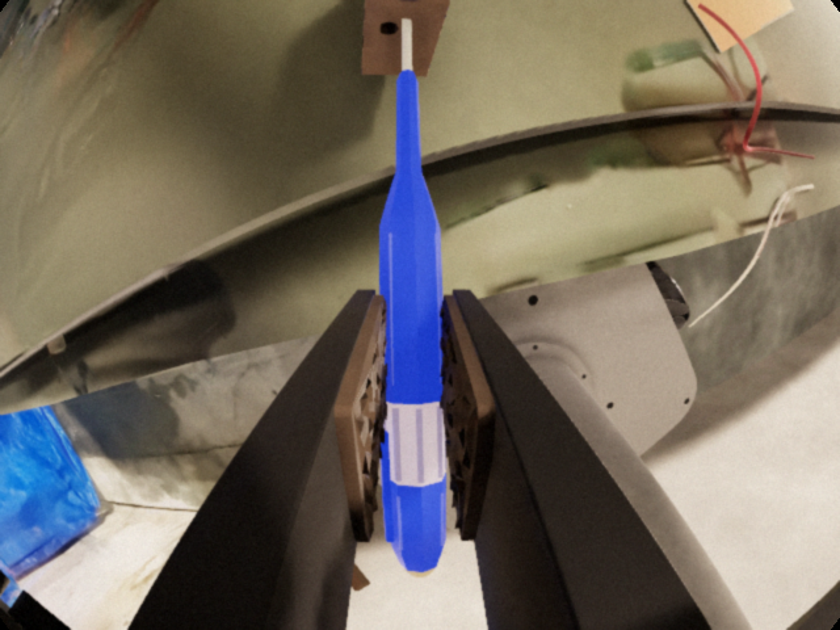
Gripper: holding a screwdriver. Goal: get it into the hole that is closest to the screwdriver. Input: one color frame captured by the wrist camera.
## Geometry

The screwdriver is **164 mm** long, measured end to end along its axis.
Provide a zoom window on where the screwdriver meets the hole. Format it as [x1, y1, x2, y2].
[340, 0, 480, 140]
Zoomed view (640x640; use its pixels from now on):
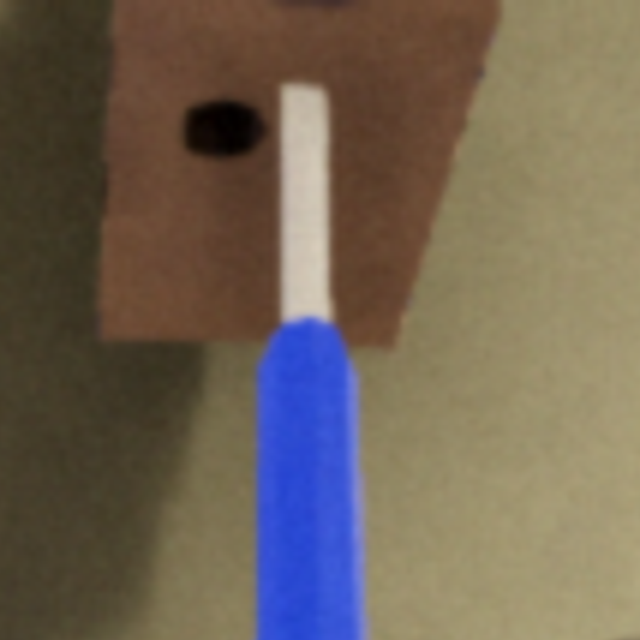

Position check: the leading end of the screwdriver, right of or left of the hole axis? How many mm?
Right, 6.0 mm
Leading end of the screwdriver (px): (303, 86)
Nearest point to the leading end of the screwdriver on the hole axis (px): (221, 133)

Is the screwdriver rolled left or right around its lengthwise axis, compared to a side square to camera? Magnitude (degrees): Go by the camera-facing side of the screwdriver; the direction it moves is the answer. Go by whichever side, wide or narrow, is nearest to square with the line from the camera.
Right, 8 deg
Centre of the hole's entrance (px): (221, 129)

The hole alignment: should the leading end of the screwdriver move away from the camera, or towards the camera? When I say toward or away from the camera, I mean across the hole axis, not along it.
Away

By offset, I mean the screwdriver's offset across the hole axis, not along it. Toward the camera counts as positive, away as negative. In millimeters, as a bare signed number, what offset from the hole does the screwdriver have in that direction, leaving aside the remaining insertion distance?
4.9
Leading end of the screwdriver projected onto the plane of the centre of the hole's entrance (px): (303, 83)

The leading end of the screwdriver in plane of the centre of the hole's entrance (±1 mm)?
Yes

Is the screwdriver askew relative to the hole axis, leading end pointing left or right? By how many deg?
Right, 1 deg
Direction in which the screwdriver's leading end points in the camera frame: [-0.03, -1.00, 0.06]

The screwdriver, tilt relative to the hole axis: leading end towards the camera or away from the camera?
Away

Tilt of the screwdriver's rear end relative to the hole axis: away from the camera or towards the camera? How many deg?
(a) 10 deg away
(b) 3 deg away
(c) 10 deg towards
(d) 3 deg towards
d
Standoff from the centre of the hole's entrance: 0.4 mm
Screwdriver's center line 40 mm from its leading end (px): (309, 493)
